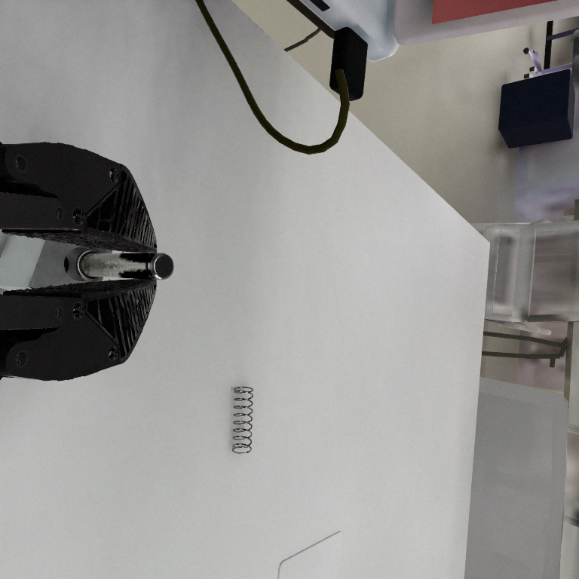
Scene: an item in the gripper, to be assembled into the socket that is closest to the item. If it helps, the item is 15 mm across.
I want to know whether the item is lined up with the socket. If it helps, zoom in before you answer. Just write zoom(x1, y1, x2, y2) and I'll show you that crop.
zoom(50, 200, 200, 350)
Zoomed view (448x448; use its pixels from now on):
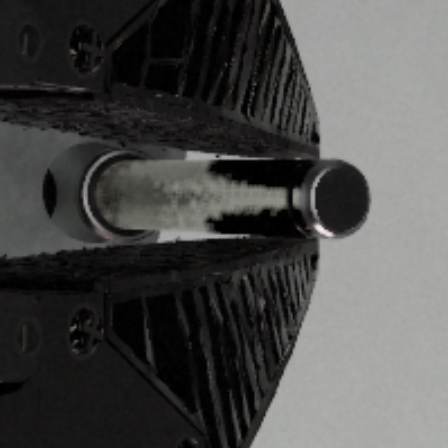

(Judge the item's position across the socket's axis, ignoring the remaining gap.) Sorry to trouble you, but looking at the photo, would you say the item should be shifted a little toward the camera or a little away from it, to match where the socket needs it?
toward

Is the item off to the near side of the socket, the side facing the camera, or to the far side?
far

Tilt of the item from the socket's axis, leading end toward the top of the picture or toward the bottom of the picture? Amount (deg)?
Up, 1°

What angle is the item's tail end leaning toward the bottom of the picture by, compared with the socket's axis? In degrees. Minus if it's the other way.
1

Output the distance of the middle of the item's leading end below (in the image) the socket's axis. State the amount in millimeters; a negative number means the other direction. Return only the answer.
0
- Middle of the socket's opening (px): (94, 192)
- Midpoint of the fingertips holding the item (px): (290, 198)
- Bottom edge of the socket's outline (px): (96, 243)
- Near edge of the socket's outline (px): (42, 193)
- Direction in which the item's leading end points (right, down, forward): [-0.79, -0.05, 0.62]
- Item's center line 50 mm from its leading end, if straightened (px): (304, 193)
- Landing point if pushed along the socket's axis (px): (117, 194)
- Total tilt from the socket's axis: 1°
